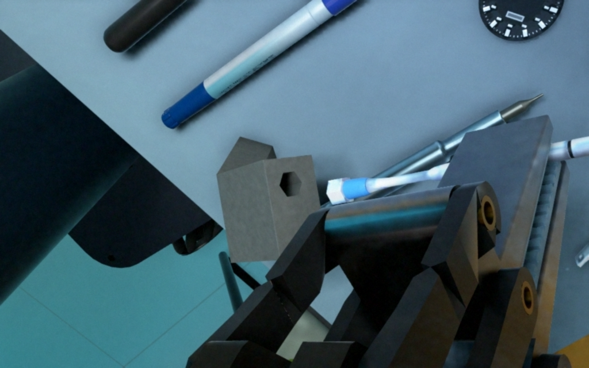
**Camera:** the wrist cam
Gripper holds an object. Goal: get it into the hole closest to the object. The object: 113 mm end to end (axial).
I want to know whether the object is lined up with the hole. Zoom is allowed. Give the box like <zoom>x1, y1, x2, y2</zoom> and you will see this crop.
<zoom>210, 40, 430, 260</zoom>
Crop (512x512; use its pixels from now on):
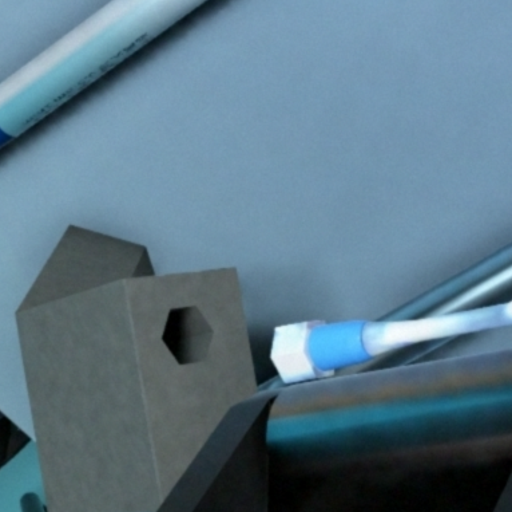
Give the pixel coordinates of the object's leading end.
[288, 354]
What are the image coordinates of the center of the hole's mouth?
[187, 335]
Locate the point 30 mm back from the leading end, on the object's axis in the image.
[467, 322]
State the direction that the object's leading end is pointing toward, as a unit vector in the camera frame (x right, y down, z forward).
[-0.77, 0.16, 0.62]
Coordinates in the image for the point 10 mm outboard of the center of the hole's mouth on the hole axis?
[224, 326]
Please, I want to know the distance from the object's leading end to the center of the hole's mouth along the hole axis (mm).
22 mm
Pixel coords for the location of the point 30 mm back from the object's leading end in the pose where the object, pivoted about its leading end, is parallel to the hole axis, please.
[429, 326]
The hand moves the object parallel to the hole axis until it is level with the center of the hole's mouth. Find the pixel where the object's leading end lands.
[203, 371]
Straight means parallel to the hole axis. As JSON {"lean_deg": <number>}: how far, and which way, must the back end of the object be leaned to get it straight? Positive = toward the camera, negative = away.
{"lean_deg": 16}
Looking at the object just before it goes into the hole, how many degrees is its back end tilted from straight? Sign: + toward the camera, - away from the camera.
-16°
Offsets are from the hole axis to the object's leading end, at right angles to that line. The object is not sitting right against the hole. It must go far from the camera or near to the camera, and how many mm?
Near to the camera, by 2 mm.
